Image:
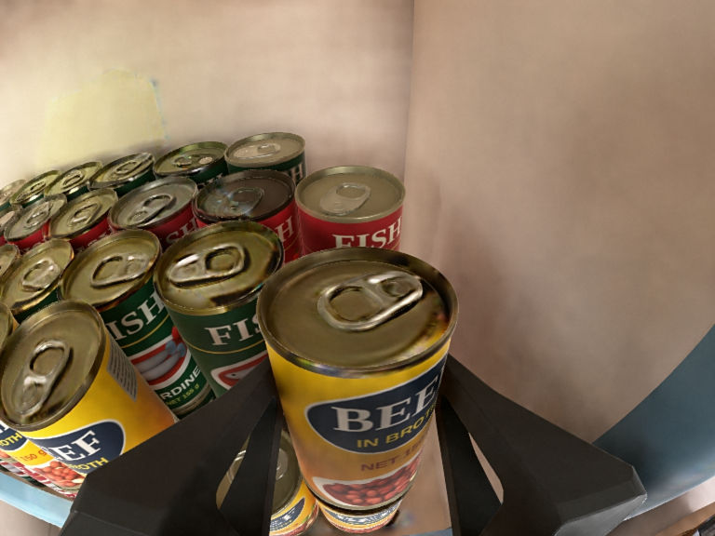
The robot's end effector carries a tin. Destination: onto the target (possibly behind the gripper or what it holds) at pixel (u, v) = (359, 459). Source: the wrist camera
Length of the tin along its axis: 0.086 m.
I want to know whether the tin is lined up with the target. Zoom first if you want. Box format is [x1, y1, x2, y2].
[210, 196, 550, 536]
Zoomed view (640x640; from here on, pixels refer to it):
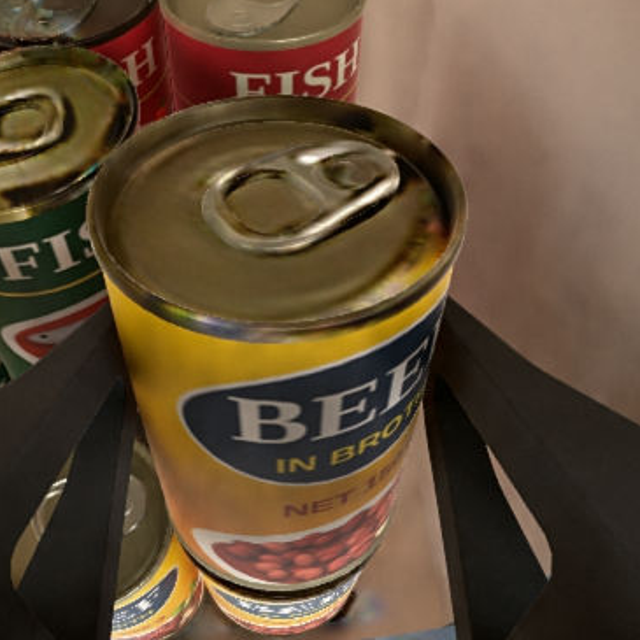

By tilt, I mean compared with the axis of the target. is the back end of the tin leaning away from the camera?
yes

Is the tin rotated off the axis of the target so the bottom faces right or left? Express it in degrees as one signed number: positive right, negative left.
0

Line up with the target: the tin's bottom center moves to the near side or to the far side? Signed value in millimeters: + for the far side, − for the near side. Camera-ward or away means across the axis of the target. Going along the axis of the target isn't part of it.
0.2

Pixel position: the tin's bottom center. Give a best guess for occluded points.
(280, 486)

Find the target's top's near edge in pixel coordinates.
(280, 602)

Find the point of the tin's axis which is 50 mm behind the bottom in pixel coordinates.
(278, 352)

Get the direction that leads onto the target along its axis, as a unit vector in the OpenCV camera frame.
[0.00, 0.75, 0.66]

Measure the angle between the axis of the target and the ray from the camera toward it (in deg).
18°

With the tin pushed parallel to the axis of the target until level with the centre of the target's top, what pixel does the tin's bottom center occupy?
(280, 497)

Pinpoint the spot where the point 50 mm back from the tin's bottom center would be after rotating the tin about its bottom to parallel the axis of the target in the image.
(280, 391)
